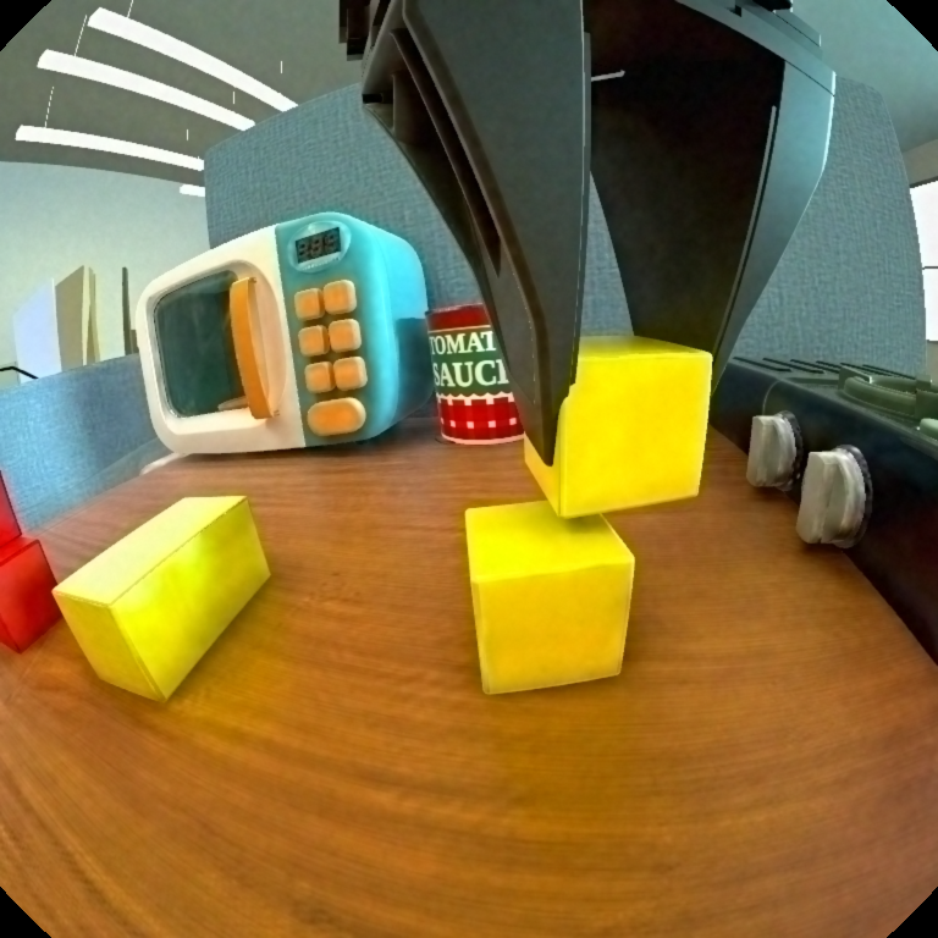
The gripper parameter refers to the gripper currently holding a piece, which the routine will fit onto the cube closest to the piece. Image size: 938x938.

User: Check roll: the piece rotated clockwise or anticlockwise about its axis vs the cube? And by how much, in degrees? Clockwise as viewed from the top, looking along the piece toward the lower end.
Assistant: 4° anticlockwise

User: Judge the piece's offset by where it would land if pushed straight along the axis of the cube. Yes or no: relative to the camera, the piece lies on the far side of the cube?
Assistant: Yes

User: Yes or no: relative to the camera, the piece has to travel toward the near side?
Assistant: Yes

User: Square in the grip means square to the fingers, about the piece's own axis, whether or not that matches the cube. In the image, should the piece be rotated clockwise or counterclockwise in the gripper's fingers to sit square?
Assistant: counterclockwise

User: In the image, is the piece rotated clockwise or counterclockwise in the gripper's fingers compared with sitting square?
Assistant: clockwise

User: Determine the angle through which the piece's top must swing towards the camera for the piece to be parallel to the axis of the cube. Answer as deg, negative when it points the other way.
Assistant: -4

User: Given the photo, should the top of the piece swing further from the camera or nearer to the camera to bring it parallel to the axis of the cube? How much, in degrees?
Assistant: 4° further

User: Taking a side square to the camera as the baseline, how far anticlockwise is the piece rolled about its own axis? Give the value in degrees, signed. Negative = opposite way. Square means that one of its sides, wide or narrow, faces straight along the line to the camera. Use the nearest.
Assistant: 25
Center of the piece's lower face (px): (605, 479)
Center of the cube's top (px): (540, 529)
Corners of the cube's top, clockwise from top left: (463, 507), (588, 493), (638, 557), (469, 580)
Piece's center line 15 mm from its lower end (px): (608, 412)
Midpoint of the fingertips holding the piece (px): (605, 437)
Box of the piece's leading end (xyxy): [522, 449, 699, 521]
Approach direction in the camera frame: [0.09, 0.94, 0.32]
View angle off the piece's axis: 65°
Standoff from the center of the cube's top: 5 mm
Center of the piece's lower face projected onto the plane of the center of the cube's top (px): (605, 501)
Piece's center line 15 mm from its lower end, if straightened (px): (605, 411)
